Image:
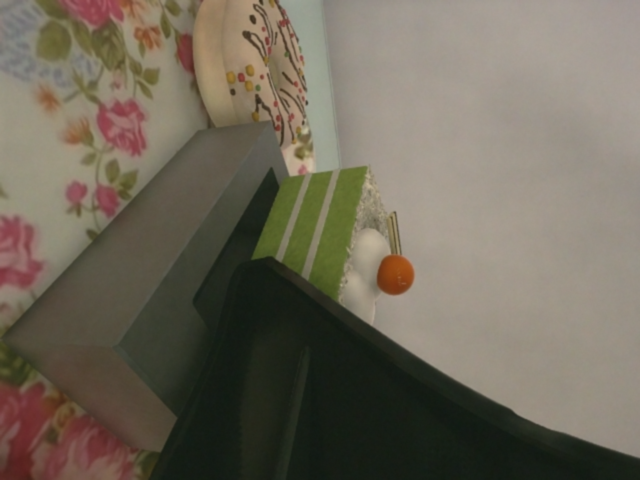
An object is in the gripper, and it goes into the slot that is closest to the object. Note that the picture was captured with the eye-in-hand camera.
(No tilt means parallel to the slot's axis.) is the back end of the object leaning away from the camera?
no
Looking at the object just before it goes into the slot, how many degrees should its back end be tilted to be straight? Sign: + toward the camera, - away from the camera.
-5°
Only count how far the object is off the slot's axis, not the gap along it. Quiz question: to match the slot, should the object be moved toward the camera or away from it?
Toward it
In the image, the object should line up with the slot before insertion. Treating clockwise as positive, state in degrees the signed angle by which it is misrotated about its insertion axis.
-10°
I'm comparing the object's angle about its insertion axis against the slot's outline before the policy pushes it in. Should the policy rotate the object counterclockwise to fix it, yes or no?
No.
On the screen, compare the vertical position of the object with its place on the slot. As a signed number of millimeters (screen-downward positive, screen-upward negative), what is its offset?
+4.8 mm
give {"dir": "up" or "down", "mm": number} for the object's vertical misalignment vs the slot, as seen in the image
{"dir": "down", "mm": 4.8}
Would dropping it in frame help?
No
